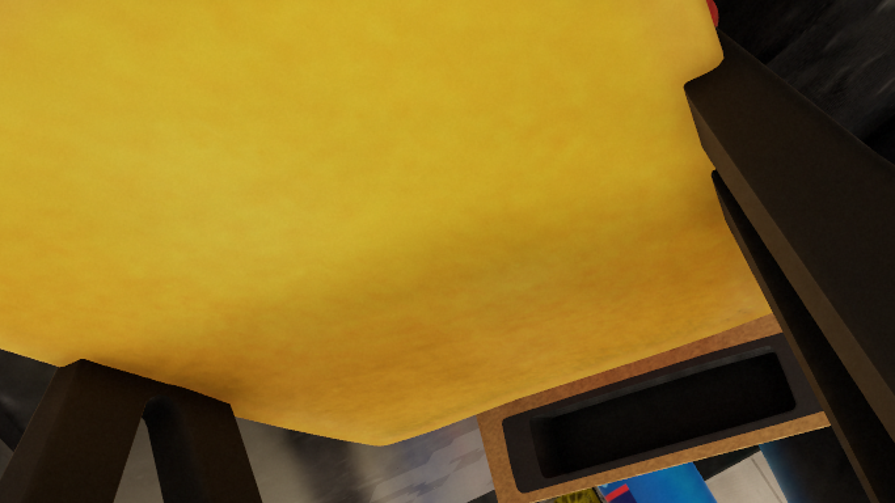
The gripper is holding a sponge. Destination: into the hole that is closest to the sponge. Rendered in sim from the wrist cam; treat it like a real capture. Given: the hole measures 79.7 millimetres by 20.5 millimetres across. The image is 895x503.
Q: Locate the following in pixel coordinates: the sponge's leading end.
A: (554, 336)
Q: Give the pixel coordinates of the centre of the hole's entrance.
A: (651, 414)
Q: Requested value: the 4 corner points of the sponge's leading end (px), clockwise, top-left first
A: (372, 357), (751, 206), (796, 309), (385, 449)
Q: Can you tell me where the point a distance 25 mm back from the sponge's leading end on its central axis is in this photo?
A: (494, 293)
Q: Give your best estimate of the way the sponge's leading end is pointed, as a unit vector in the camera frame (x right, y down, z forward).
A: [0.48, 0.32, 0.82]
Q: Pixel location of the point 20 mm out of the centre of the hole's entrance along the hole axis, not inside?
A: (636, 413)
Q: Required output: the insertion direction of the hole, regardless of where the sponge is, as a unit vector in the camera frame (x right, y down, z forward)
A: [0.44, 0.17, 0.88]
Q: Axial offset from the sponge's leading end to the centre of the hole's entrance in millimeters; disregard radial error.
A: Unclear when looking along the axis: about 84 to 108 mm. A side view would help.
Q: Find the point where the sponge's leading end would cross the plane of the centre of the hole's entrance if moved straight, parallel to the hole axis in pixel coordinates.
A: (665, 372)
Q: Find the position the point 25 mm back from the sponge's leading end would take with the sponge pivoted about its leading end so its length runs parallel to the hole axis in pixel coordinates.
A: (500, 319)
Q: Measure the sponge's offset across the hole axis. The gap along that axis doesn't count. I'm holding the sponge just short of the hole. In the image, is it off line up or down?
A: up
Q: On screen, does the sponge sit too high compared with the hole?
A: Yes
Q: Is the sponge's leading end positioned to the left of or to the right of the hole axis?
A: right
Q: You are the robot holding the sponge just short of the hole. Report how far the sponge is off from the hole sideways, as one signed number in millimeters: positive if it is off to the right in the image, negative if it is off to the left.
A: +5 mm
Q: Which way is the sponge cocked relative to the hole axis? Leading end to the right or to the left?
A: right
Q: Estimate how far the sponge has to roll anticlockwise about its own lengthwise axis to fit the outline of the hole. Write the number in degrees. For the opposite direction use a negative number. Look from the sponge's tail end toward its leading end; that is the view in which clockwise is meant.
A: -1
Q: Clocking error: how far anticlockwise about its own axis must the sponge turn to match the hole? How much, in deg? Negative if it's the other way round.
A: -1
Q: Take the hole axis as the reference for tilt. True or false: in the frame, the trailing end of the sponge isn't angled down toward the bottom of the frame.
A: True
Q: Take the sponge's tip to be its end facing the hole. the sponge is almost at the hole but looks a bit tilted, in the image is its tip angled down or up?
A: its tip is angled down.
